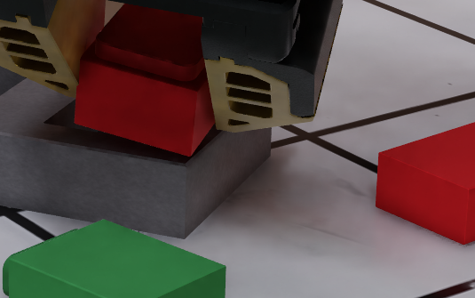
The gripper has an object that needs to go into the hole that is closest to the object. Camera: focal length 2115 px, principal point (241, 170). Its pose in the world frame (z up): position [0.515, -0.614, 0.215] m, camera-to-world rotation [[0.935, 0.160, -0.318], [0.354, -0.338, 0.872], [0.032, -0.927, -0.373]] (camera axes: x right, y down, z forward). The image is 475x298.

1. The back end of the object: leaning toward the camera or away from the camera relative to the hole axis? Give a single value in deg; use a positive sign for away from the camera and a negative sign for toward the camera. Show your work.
If it were straight, the object would be seen about 70° from end-on
It's seen about 57° from end-on
Its back end leans 70 - 57 = 13° toward the camera, so its lower end points away from the camera
Final answer: -13

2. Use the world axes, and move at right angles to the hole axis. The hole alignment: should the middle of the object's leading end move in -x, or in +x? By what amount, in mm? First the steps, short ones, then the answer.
Move right ≈ -5.0 mm, along [0.92, 0.39, 0.00]
Move away from the camera ≈ 17.8 mm, along [-0.39, 0.92, 0.00]
x: -5.0 × 0.92 + 17.8 × -0.39 = -11.5 mm
Final answer: 11.5 mm -x

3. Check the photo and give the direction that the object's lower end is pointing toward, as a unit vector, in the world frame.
[-0.14, 0.18, -0.97]

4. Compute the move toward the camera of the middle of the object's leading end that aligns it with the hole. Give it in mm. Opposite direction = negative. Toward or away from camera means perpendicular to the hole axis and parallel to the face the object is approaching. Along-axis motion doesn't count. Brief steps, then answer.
Lower end at (155, 110), hole at (135, 111)
Gap along the axis ≈ 7.1 mm
Pushed straight in, it lands at (154, 136)
Its miss has a component of 24.2 px toward the camera
Scale that way ≈ 1.36 px/mm
Offset = 24.2 / 1.36 = 17.8 mm
Final answer: -17.8

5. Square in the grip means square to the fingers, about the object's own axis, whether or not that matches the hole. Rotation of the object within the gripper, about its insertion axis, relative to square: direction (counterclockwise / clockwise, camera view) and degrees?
clockwise, 8°

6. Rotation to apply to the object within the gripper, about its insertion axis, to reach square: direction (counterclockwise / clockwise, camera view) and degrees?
counterclockwise, 8°

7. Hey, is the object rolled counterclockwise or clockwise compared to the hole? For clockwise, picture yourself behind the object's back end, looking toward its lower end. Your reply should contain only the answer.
counterclockwise

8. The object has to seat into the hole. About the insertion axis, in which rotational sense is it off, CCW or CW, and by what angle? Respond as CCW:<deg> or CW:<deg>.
CCW:2

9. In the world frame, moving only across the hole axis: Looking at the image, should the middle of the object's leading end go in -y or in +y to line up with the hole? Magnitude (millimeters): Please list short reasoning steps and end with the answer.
Move right ≈ -5.0 mm, along [0.92, 0.39, 0.00]
Move away from the camera ≈ 17.8 mm, along [-0.39, 0.92, 0.00]
y: -5.0 × 0.39 + 17.8 × 0.92 = 14.4 mm
Final answer: 14.4 mm +y

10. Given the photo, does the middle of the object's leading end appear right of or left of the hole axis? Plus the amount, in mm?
5.0 mm right

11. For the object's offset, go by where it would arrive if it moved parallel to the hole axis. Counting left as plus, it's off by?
-5.0 mm

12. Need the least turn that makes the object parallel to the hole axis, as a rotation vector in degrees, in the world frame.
[-10, -8, 0]

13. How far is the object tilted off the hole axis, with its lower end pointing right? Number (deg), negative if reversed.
-3

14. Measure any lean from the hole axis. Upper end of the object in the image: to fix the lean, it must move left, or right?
left

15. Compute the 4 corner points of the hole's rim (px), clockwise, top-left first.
(42, 122), (100, 80), (225, 100), (173, 145)

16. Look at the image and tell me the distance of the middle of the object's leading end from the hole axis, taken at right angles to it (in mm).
18.5
